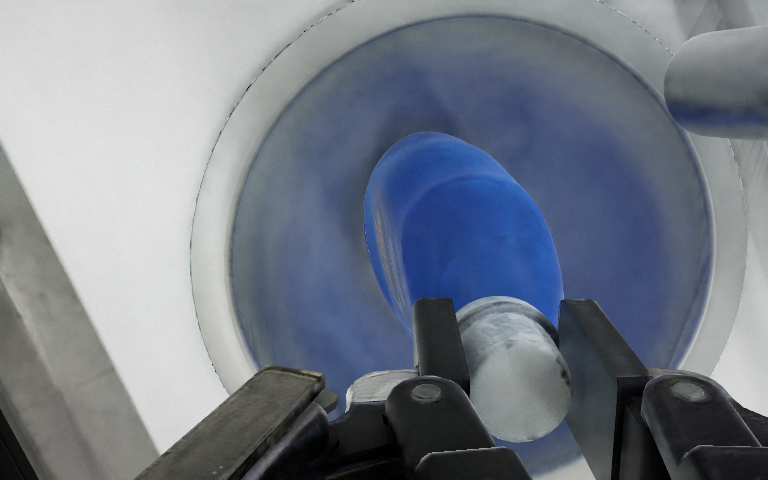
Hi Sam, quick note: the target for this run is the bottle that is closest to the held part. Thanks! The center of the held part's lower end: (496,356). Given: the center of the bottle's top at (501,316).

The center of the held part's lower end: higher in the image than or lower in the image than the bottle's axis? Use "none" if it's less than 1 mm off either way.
none
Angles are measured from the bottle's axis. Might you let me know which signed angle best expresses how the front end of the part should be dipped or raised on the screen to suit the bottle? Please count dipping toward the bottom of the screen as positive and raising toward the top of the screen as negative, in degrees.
-3°
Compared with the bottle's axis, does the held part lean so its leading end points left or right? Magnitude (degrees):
right, 2 degrees
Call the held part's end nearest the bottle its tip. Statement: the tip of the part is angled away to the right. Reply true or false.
true
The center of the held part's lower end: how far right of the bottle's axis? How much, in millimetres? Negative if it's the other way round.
-7.2
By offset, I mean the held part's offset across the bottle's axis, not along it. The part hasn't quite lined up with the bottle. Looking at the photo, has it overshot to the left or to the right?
It has overshot to the left.
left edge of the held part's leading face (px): (435,357)
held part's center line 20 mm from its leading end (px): (516,385)
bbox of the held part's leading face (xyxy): [435, 295, 558, 415]
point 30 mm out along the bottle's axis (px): (533,355)
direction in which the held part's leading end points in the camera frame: [-0.05, -0.13, 0.99]
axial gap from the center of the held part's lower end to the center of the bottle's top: 28.2 mm
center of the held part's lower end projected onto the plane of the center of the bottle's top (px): (471,319)
